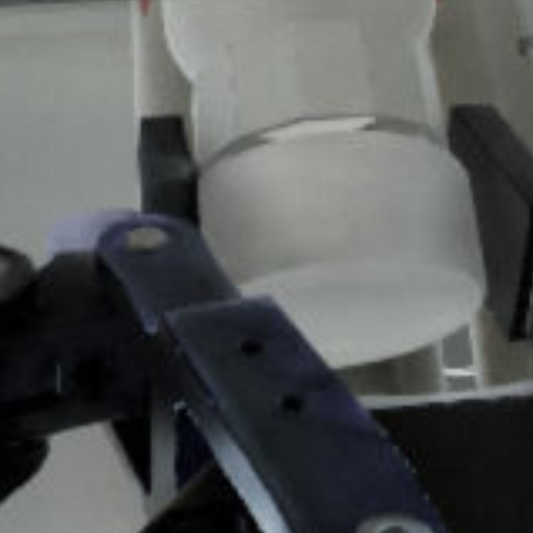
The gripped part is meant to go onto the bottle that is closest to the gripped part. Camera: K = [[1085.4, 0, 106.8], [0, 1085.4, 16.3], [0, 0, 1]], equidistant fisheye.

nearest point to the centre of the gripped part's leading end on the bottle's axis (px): (325, 196)
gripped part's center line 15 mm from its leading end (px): (335, 297)

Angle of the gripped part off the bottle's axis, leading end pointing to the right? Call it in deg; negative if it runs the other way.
0
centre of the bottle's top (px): (323, 175)
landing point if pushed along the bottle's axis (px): (322, 186)
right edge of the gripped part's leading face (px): (468, 186)
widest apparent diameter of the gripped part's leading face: 292 px
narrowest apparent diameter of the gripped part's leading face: 135 px
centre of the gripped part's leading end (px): (324, 206)
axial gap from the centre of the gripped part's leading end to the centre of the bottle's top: 3.4 mm

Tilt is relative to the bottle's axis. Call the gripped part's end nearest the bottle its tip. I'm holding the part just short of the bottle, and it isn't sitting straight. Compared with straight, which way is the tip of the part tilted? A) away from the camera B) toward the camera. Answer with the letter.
A

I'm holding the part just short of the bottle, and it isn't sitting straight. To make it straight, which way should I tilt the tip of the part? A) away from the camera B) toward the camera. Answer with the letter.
B

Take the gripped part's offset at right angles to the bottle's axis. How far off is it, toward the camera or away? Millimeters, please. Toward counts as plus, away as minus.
-3.9 mm

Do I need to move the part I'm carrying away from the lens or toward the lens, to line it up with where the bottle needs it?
I need to move it toward the lens.
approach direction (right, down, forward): [-0.02, -0.83, 0.55]
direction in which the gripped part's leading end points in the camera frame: [-0.01, -0.79, 0.62]
